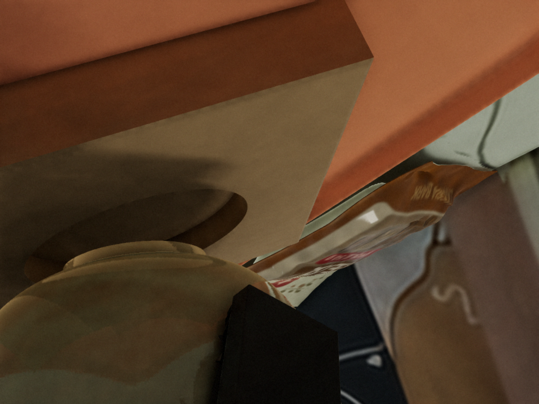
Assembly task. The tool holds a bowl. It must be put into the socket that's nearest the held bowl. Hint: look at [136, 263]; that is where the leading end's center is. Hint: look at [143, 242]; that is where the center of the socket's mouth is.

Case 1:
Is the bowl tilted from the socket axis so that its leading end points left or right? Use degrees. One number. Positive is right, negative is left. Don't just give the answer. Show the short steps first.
Leading end at [136, 263]
30 mm back along its center line: [145, 355]
If it were straight, that would be at [163, 350]
The difference has a component of 19.2 px left
At about 3.31 px/mm, that's 19.2 / 3.31 = 5.8 mm
Its back end leans asin(5.8 / 30) = 11° that way, so its leading end points right
Answer: 11
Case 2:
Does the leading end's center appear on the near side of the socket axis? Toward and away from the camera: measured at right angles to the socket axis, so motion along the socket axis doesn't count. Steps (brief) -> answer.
Leading end at [136, 263], socket at [143, 242]
Gap along the axis ≈ 7.0 mm
Pushed straight in, it lands at [130, 244]
Its miss has a component of 1.8 px to the near side
Scale that way ≈ 0.93 px/mm
Offset = 1.8 / 0.93 = 1.9 mm
Answer: yes
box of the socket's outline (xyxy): [24, 189, 247, 287]
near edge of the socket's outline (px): [131, 201]
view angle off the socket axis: 72 degrees
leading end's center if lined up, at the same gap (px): [149, 261]
